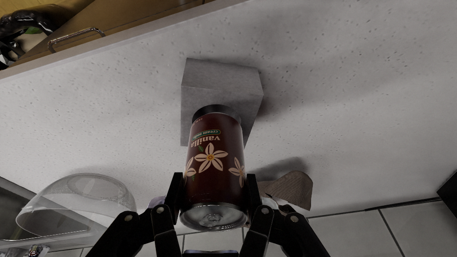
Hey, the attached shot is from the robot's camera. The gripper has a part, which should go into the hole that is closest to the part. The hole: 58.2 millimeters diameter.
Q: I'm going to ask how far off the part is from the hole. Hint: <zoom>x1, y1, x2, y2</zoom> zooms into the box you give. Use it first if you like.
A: <zoom>140, 47, 350, 257</zoom>
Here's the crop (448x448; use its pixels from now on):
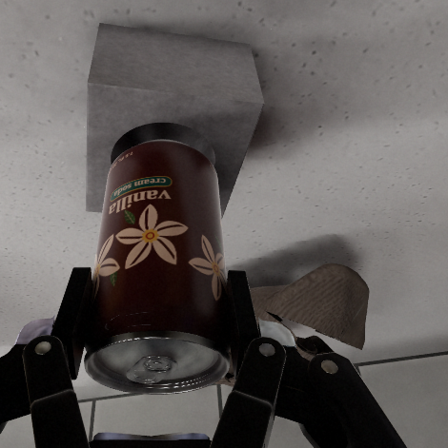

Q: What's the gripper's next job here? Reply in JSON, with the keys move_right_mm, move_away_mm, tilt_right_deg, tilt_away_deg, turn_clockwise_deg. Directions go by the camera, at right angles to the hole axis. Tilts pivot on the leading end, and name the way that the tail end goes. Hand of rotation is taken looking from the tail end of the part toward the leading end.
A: {"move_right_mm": -0.1, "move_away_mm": 4.4, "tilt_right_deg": 1, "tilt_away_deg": 1, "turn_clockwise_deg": 0}
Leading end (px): (163, 171)
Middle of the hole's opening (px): (163, 162)
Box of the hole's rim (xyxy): [110, 122, 215, 195]
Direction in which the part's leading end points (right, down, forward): [-0.02, -0.71, 0.70]
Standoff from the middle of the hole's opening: 11.2 mm
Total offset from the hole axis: 4.4 mm
